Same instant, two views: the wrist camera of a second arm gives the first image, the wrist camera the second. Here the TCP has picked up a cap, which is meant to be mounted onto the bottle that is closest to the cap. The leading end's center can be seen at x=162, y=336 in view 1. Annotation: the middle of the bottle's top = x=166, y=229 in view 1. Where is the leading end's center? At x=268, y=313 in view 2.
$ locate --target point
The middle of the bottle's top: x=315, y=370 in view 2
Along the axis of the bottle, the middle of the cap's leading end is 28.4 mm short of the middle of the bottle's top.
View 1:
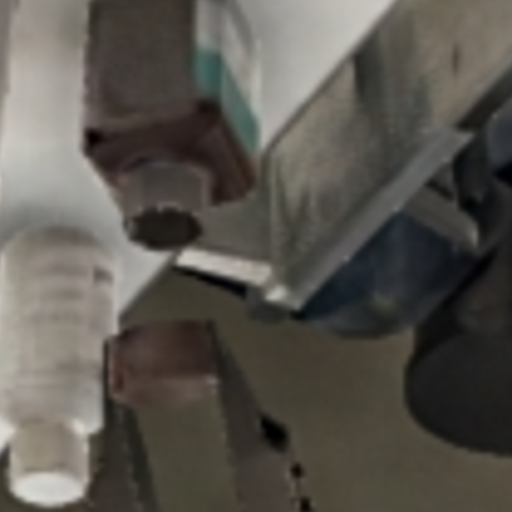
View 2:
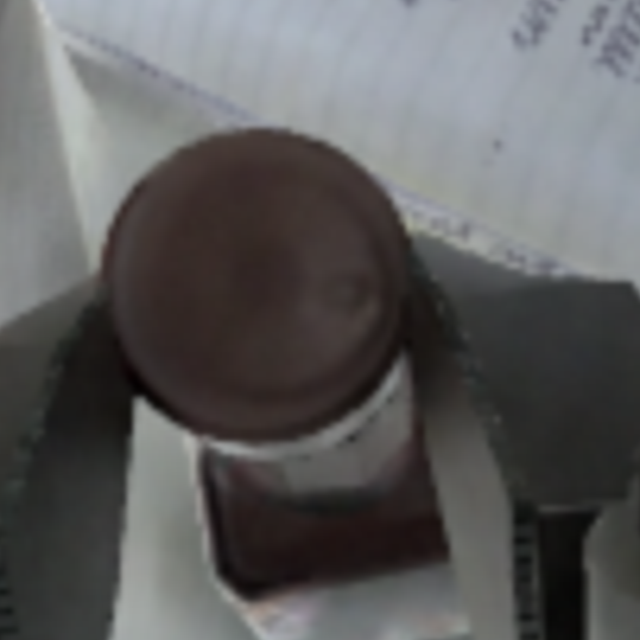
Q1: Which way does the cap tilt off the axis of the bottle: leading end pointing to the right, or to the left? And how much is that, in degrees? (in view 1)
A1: 6° left
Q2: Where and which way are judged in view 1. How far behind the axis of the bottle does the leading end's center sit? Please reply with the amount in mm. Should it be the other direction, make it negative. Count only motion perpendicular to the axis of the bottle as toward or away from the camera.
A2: 6
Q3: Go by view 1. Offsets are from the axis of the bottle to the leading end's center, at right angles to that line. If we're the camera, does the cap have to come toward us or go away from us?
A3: toward us
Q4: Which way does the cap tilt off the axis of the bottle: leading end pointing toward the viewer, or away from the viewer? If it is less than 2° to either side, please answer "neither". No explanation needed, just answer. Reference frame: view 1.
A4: Toward
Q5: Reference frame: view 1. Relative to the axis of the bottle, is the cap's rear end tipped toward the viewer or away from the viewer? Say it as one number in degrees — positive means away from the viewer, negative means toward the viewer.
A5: 13
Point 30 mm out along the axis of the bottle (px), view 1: x=164, y=328
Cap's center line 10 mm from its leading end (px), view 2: x=261, y=290
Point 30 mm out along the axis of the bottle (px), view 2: x=283, y=248
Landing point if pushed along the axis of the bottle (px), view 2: x=302, y=420
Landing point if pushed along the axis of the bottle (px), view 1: x=163, y=242
